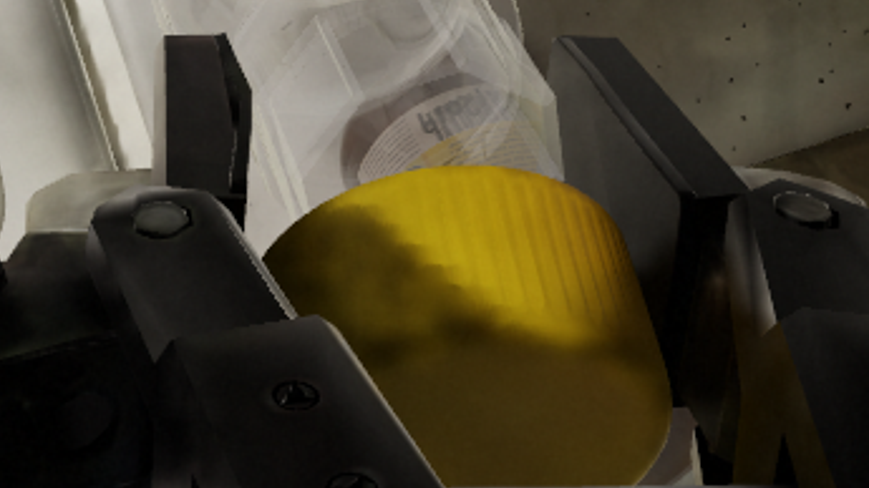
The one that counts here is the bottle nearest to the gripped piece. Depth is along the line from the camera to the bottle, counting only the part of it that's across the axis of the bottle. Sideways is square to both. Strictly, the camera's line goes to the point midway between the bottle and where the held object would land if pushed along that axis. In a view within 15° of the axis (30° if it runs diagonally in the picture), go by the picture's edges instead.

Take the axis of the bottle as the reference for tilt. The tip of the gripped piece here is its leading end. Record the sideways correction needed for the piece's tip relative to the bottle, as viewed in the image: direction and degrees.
Left, 11°
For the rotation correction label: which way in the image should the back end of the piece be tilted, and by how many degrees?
Right, 11°
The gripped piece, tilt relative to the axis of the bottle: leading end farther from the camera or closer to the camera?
Closer
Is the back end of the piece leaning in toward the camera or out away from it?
away
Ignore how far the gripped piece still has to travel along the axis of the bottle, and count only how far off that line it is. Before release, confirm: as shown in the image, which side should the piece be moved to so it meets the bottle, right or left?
Right
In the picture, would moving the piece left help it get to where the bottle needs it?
No
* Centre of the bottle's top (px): (429, 180)
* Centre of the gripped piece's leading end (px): (436, 291)
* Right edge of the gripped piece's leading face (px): (624, 237)
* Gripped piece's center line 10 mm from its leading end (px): (456, 384)
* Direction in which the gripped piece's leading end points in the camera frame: [-0.05, -0.64, 0.77]
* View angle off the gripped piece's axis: 53°
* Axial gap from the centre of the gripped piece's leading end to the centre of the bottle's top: 14.0 mm
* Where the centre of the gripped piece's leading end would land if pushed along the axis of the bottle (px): (389, 191)
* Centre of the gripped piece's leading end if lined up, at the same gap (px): (479, 279)
